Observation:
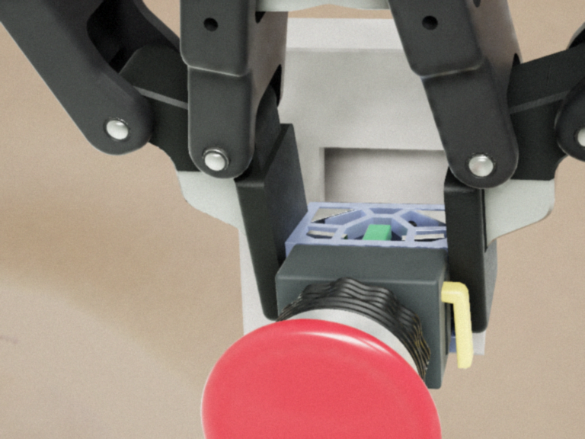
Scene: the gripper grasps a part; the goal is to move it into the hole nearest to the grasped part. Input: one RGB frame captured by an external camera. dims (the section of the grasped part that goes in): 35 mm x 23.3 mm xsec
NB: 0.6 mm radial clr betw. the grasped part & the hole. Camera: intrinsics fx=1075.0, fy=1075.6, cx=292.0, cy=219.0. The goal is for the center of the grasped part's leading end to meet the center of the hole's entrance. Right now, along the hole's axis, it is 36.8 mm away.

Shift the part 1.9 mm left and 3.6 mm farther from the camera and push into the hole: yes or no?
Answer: No. Tilt the part's rear end 7 deg right and 3 deg farther from the camera, pivoting on its leading end. Roll it 4 deg clockwise, as seen from its rear end. Then make that move, and push it straight in.
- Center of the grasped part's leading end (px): (392, 247)
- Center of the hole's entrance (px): (390, 193)
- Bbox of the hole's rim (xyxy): [319, 146, 463, 238]
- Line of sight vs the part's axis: 25 deg
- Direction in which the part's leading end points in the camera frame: [0.24, -0.38, 0.89]
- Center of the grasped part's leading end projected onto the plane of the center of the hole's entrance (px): (398, 181)
